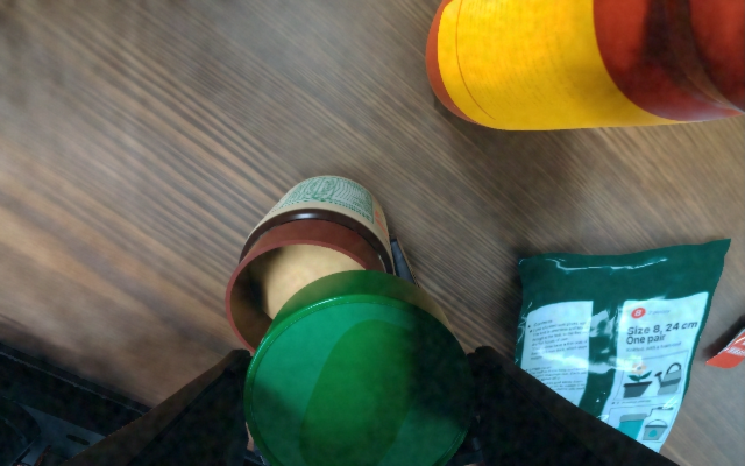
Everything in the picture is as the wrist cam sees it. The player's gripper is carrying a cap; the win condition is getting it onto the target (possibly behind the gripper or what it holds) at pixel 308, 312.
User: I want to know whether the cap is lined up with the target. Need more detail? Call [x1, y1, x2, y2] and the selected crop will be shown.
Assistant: [160, 46, 580, 466]
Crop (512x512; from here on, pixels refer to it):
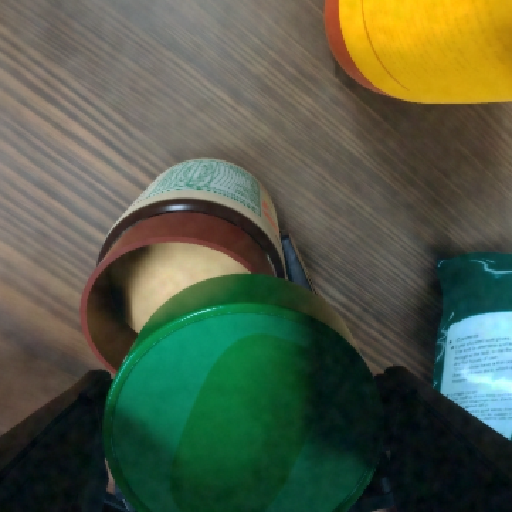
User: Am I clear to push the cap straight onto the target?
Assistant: No. Swing the cap's back end 13° farther from the camera, pivoting on its leading end. Move the cap 0.0210 m left and 0.0098 m closer to the camera. Then guide it straight on.
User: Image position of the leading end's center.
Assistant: (245, 385)
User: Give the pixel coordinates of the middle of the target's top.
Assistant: (181, 325)
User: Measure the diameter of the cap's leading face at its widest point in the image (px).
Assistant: 234
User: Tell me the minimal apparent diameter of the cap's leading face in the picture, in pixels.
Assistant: 211
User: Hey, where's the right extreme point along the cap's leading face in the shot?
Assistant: (359, 398)
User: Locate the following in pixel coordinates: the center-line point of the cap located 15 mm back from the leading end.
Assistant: (245, 421)
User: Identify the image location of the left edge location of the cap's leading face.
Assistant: (127, 371)
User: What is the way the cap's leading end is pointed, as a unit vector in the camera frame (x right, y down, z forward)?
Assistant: [-0.03, -0.18, 0.98]
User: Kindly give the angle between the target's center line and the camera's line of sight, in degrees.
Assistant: 39
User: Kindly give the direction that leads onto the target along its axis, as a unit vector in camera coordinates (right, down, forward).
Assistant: [-0.02, -0.40, 0.92]
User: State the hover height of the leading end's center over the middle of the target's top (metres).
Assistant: 0.0105
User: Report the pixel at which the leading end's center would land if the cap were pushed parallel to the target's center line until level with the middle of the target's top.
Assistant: (246, 358)
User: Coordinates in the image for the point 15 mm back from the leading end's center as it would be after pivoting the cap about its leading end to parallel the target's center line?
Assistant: (244, 432)
